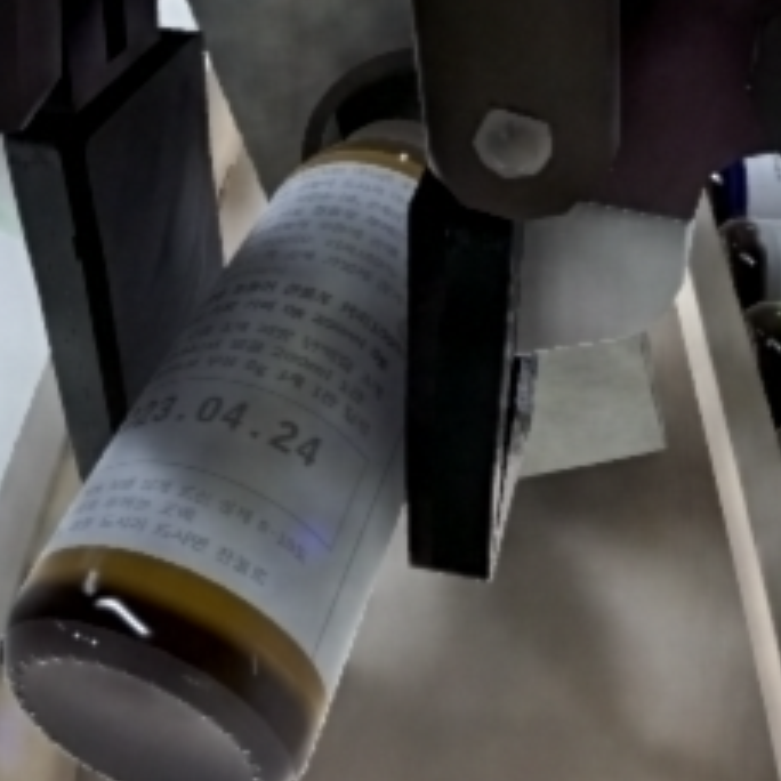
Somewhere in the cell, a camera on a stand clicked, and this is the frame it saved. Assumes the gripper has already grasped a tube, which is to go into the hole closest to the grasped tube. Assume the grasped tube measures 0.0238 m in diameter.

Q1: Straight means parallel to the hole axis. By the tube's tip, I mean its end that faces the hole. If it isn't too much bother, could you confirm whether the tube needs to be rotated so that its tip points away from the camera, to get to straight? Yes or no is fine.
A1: Yes
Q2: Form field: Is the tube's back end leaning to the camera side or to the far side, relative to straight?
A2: The back end leans 3° to the far side.
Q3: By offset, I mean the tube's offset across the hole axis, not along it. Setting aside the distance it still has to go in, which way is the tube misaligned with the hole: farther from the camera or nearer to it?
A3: Farther
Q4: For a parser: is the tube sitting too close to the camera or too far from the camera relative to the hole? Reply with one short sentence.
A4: It is too far from the camera.
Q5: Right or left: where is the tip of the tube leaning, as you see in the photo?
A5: right
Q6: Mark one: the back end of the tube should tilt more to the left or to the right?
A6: right
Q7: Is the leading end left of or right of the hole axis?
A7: left
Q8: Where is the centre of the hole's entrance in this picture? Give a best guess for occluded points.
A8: [430, 165]
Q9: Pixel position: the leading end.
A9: [408, 190]
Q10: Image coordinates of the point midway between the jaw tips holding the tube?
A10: [307, 456]
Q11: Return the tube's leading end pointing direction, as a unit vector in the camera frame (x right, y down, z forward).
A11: [0.17, -0.57, 0.80]
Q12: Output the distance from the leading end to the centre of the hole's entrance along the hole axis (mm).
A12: 2.1 mm
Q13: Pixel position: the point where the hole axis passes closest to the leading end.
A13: [429, 174]
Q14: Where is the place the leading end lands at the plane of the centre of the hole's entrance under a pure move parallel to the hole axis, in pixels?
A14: [409, 181]
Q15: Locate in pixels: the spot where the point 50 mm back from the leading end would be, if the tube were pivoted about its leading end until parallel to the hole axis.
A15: [372, 526]
